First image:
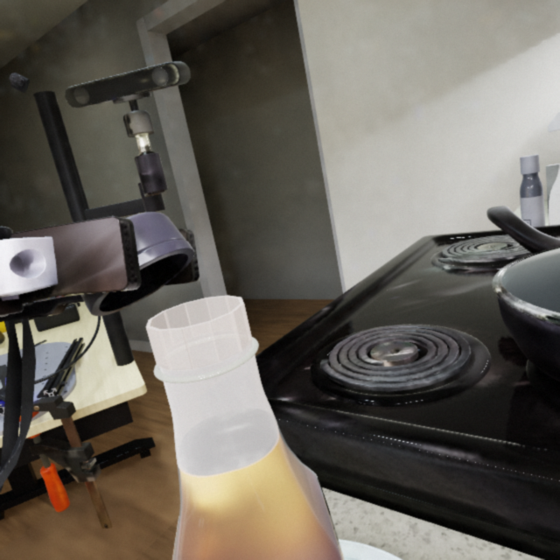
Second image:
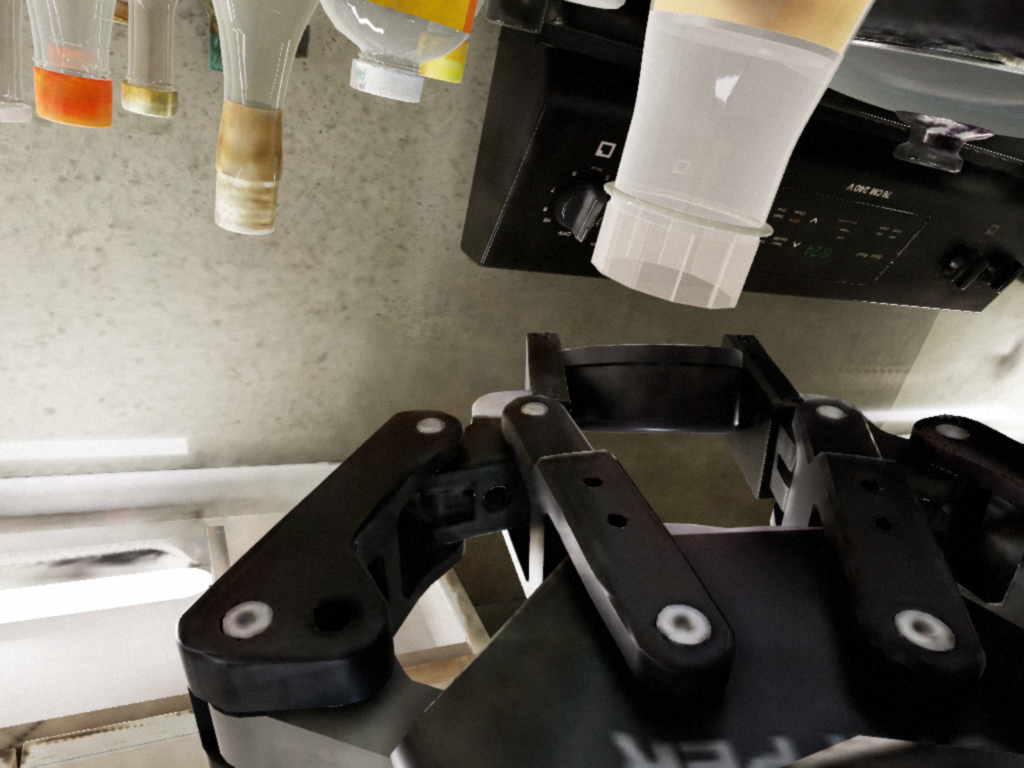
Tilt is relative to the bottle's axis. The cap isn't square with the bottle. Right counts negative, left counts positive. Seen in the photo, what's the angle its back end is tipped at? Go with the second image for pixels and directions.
-18°
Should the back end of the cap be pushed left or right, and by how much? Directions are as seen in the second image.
Left, 18°
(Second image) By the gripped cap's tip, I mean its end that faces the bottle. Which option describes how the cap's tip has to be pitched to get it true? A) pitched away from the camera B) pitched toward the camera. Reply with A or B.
B
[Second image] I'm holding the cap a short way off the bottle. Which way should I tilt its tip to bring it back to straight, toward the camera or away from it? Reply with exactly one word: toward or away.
toward
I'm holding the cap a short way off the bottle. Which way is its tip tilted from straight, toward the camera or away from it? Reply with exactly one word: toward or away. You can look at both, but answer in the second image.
away
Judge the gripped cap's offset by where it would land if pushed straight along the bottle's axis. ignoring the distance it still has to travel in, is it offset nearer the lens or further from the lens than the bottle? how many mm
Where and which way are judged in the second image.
nearer the lens, 14.6 mm
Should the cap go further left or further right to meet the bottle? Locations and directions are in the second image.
left
